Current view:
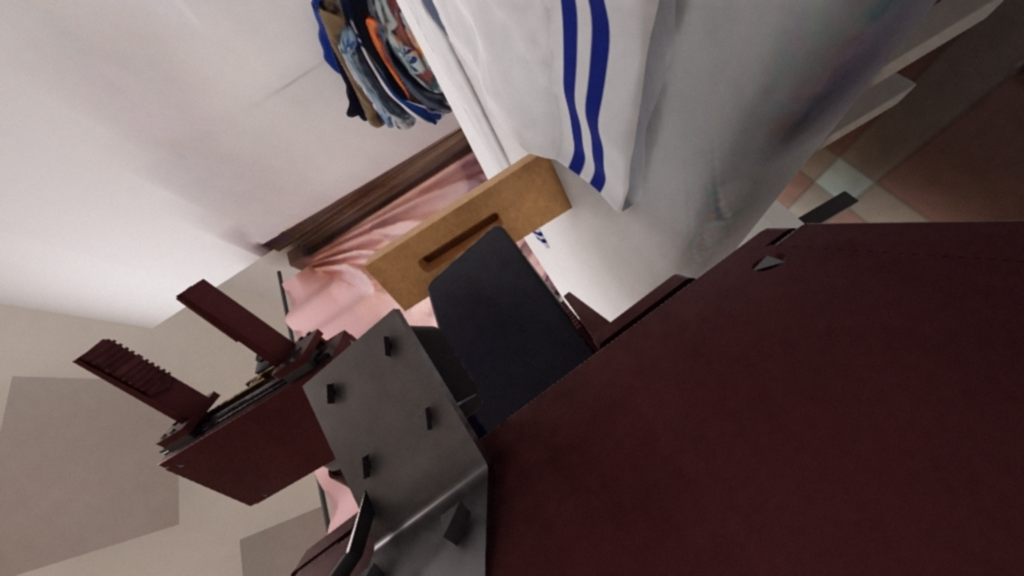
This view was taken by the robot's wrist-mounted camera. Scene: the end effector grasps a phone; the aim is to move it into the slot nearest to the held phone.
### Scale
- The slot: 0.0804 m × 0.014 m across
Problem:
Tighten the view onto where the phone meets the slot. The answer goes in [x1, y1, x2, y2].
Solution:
[320, 150, 570, 400]
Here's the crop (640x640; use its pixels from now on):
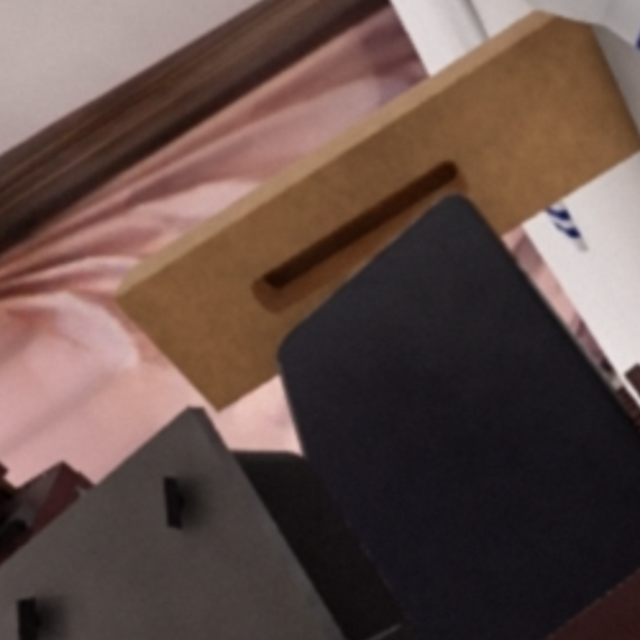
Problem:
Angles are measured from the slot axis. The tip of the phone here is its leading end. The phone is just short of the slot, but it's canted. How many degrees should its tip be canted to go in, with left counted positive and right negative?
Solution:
-9°
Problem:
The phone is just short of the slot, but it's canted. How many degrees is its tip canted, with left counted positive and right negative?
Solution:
+9°
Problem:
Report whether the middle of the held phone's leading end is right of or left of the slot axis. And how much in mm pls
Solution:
0 mm
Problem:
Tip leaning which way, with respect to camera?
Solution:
Toward the camera.
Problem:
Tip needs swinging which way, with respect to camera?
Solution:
Away from the camera.
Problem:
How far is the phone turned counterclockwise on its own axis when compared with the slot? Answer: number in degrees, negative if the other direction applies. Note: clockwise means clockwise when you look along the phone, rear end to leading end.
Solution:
10
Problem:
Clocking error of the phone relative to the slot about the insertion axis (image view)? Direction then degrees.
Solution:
CCW 10 deg
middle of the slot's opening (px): [360, 238]
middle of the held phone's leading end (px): [367, 272]
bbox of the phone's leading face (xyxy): [277, 190, 459, 350]
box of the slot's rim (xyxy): [250, 162, 469, 311]
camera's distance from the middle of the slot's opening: 26.5 cm
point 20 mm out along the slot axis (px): [364, 258]
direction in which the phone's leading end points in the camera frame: [-0.37, -0.60, 0.71]
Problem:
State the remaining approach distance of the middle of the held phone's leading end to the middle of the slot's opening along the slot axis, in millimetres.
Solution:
Can't tell exactly from this far: about 25 to 53 mm. A closer look would settle it.
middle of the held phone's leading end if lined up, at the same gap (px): [367, 273]
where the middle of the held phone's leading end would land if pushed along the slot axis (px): [360, 237]
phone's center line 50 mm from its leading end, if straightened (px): [381, 345]
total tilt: 17°
